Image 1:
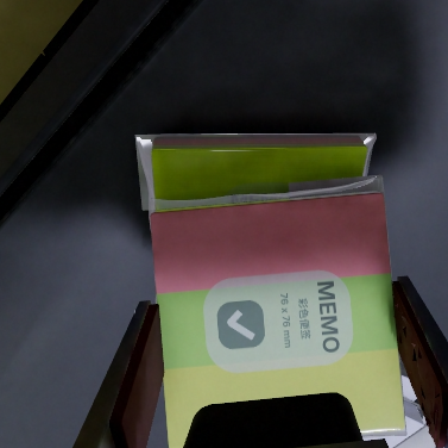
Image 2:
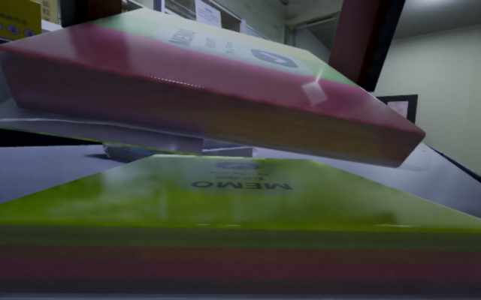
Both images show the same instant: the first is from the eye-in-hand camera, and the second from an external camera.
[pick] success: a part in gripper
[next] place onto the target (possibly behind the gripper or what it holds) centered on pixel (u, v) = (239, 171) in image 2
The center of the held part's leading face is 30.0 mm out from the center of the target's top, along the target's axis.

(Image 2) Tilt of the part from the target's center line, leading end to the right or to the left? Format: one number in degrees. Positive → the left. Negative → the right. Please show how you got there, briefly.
Leading end at [229, 79]
10 mm back along its center line: [236, 49]
If it were straight, that would be at [230, 49]
The difference has a component of 5.8 px to the right
At about 3.04 px/mm, that's 5.8 / 3.04 = 1.9 mm
Its back end leans asin(1.9 / 10) = 11° that way, so its leading end points to the left
So: 11
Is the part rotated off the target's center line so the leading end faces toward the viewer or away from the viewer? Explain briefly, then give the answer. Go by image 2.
If it were straight, the part would be seen about 103° from end-on
It's seen about 72° from end-on
Its back end leans 103 - 72 = 31° toward the viewer, so its leading end points away from the viewer
So: Away
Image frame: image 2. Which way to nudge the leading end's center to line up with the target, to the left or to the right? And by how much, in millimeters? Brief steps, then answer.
Leading end at [229, 79], target at [239, 171]
Gap along the axis ≈ 30.0 mm
Pushed straight on, it lands at [226, 165]
Its miss has a component of 12.5 px to the left
Scale that way ≈ 3.01 px/mm
Offset = 12.5 / 3.01 = 4.2 mm
So: 4.2 mm right
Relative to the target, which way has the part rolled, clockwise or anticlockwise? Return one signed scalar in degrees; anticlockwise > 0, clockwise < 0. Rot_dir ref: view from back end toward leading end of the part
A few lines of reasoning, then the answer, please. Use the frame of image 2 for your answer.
Across its leading end, its midline runs from [102, 52] to [331, 101]
Matched to the target, that would run from [109, 49] to [335, 106]
So it's rolled about 7° anticlockwise
So: 7
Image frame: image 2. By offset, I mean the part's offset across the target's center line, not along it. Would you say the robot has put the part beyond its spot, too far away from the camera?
Yes
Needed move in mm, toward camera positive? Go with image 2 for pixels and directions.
10.4 mm
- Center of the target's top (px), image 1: [259, 235]
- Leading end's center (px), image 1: [279, 312]
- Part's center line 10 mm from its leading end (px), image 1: [279, 323]
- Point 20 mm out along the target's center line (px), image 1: [266, 270]
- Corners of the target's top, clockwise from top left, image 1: [147, 148], [371, 145], [342, 299], [161, 313]
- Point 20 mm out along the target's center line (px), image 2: [241, 106]
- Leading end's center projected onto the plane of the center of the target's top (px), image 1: [267, 254]
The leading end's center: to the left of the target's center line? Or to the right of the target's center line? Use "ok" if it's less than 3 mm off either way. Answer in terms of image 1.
ok
